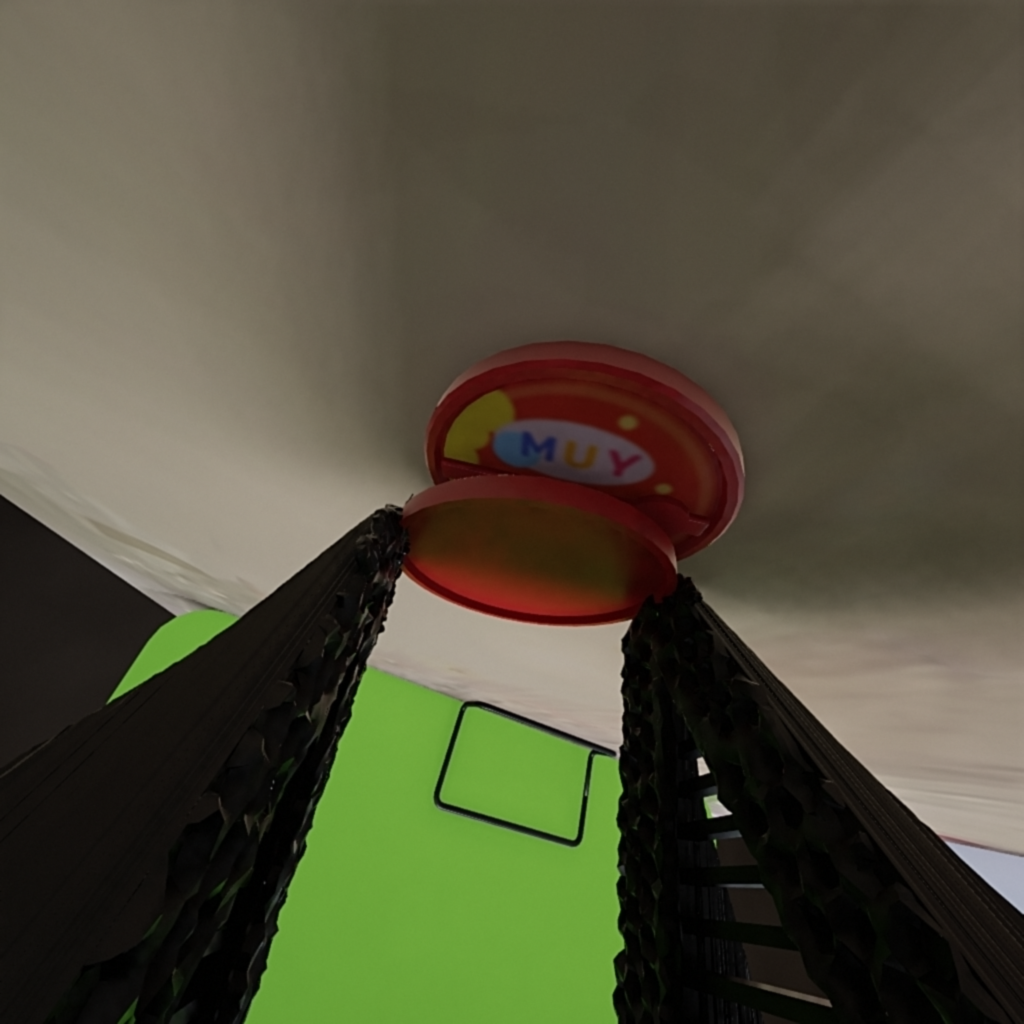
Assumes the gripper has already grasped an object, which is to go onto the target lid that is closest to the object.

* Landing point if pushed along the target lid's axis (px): (536, 534)

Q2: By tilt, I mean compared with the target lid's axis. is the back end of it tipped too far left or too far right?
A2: right

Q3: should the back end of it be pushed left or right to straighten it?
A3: left

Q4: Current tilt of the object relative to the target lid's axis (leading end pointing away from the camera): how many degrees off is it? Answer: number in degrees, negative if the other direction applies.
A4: -1
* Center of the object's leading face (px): (530, 558)
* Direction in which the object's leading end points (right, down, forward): [0.15, -0.83, 0.54]

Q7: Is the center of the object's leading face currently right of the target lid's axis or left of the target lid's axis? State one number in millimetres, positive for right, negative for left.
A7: -3.7

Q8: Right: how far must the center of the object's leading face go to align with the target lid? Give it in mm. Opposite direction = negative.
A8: 3.7
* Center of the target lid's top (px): (567, 499)

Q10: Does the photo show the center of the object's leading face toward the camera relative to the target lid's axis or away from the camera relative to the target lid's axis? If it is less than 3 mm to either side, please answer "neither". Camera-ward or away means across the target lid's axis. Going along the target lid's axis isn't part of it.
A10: Away

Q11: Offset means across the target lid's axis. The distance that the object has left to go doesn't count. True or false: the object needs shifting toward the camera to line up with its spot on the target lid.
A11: True
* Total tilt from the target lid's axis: 6°
